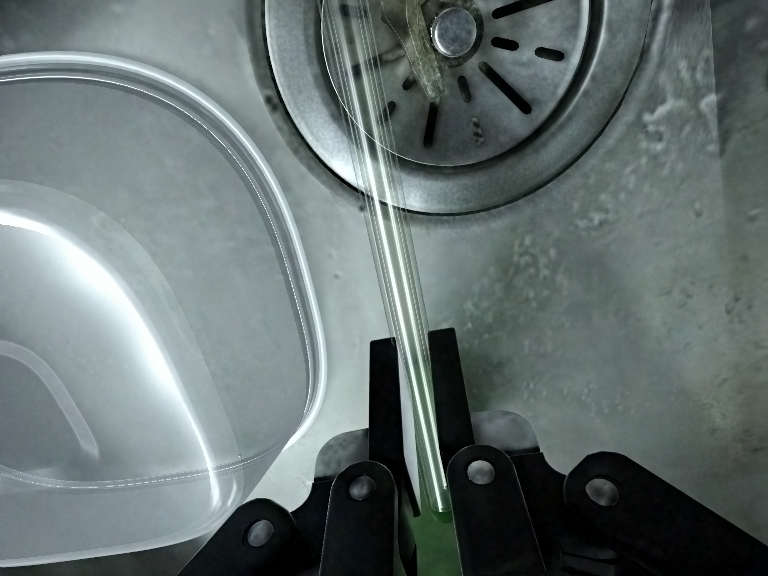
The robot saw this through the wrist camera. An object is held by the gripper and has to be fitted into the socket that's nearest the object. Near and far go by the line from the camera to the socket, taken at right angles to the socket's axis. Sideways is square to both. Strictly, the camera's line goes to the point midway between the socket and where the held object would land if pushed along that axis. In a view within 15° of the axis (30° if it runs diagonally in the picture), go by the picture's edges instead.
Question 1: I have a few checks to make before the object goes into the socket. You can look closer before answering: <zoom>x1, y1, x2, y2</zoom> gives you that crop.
<zoom>330, 390, 510, 570</zoom>
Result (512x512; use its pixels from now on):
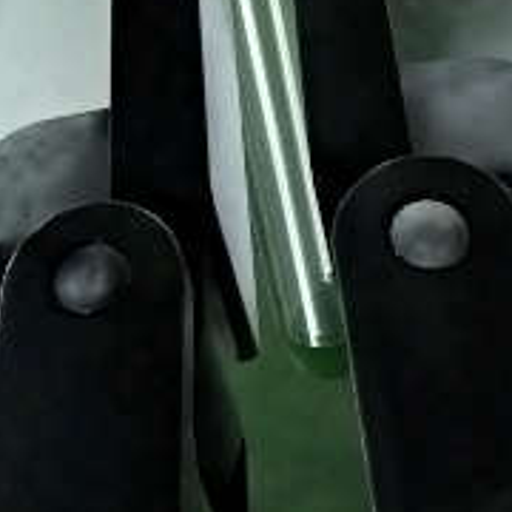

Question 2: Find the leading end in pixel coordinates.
[322, 310]

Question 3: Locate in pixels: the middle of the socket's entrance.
[336, 330]

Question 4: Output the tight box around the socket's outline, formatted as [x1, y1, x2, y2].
[288, 283, 385, 379]

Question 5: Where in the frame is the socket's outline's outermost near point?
[361, 368]

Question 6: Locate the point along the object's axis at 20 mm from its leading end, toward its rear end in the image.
[289, 146]

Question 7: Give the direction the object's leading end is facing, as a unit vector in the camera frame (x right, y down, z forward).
[0.20, 0.92, 0.34]

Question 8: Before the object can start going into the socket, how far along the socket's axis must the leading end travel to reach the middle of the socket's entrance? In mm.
2.8 mm

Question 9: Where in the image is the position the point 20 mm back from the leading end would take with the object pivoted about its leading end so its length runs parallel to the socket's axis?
[239, 184]

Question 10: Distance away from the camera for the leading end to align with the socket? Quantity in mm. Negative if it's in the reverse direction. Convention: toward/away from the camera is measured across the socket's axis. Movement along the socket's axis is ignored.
-0.6

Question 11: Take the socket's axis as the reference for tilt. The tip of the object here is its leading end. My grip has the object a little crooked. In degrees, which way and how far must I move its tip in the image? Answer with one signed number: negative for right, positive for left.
-17°

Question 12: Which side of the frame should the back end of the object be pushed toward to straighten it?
Left

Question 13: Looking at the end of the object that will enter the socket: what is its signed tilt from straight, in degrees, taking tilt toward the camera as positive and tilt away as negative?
3°

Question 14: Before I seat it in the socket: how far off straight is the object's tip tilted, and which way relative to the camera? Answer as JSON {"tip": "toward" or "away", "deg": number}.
{"tip": "toward", "deg": 3}
